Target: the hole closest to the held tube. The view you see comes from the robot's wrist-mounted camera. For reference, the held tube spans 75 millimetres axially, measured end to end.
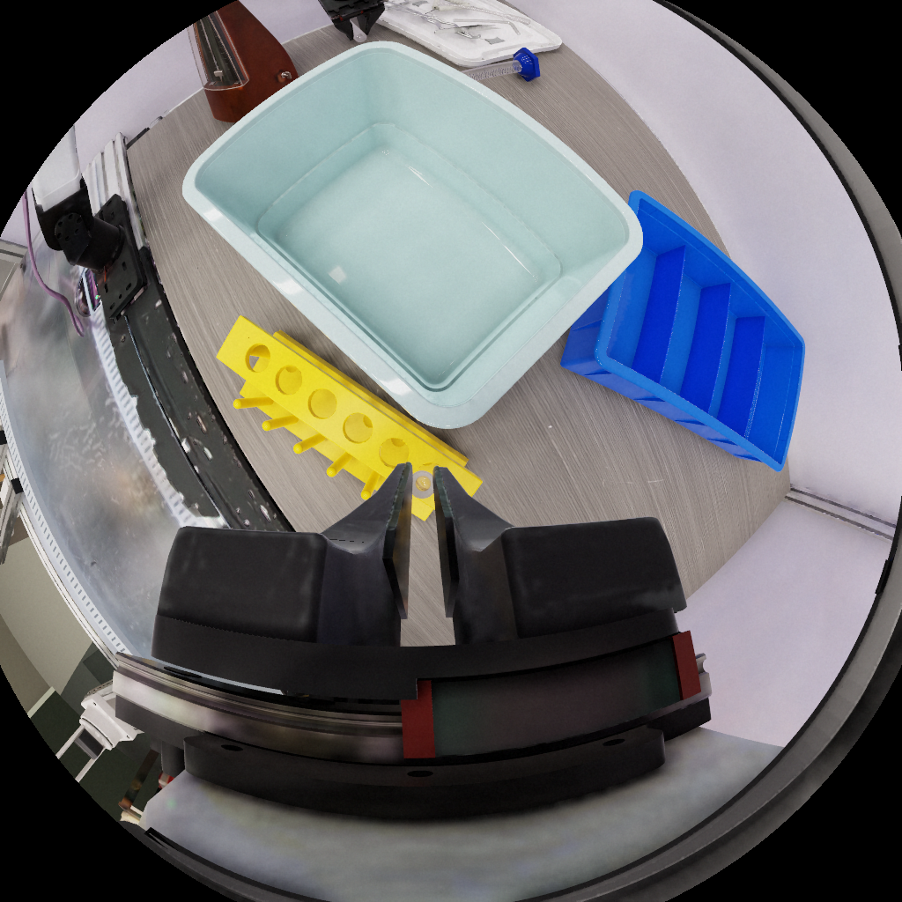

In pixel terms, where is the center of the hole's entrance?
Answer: [430, 477]
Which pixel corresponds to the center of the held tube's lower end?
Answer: [423, 483]
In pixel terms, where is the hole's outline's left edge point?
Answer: [415, 477]
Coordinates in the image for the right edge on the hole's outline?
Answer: [445, 477]
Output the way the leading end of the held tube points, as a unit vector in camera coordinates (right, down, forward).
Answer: [-0.07, 0.09, 0.99]
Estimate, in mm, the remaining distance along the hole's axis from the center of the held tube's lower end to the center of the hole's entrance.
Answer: Hard to tell when looking along the axis: probably 13 to 39 mm. A side view would settle it.
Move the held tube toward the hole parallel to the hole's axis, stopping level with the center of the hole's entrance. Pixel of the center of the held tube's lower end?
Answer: [422, 472]
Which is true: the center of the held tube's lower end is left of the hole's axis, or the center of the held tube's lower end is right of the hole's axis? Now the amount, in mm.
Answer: left, 6 mm
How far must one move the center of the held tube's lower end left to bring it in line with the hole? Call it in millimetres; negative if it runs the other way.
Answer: -6
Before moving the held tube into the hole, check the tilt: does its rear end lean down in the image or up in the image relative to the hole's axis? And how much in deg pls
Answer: up, 14.7°
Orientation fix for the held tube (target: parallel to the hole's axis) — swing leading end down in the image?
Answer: no
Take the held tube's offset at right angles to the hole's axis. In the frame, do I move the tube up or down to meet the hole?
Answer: down
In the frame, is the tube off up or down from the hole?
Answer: up
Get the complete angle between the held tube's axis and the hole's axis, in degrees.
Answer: 14.8°
